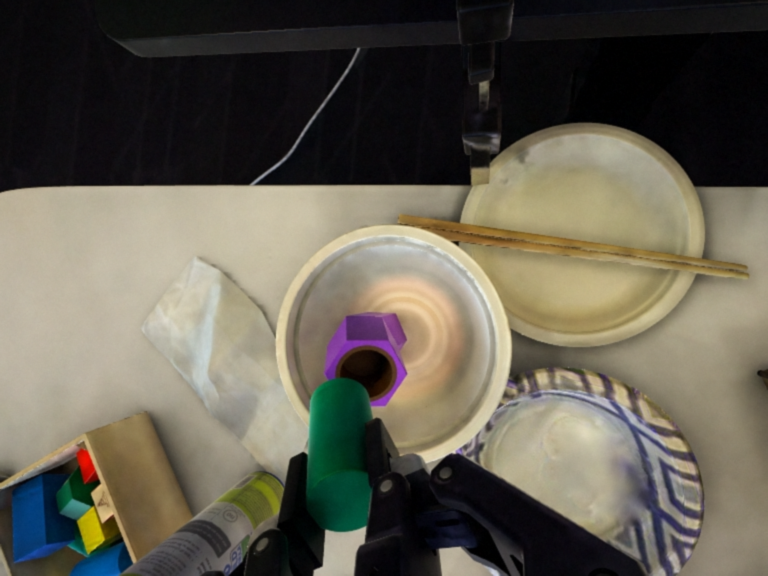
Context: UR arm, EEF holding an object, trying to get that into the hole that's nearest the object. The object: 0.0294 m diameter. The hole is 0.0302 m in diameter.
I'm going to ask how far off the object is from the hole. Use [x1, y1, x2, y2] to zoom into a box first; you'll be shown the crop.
[180, 300, 440, 560]
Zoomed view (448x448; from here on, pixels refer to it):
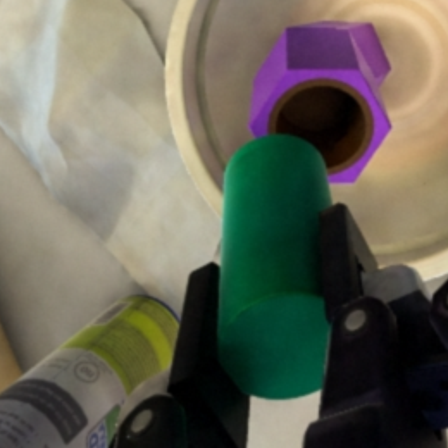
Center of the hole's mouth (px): (321, 128)
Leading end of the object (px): (275, 177)
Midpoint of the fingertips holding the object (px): (284, 266)
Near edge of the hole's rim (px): (319, 85)
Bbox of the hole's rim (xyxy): [275, 85, 365, 169]
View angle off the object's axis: 36°
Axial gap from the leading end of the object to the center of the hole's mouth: 30.6 mm
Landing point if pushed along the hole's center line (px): (277, 130)
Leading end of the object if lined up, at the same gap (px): (326, 174)
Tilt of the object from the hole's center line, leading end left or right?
Left
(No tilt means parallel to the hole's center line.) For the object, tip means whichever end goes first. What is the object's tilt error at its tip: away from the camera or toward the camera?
The tip is off by 6° toward the camera.
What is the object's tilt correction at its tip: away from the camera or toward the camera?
The tip needs 6° away from the camera.
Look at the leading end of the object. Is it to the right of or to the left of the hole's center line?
Left
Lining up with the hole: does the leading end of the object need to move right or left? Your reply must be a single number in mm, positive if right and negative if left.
+14.6
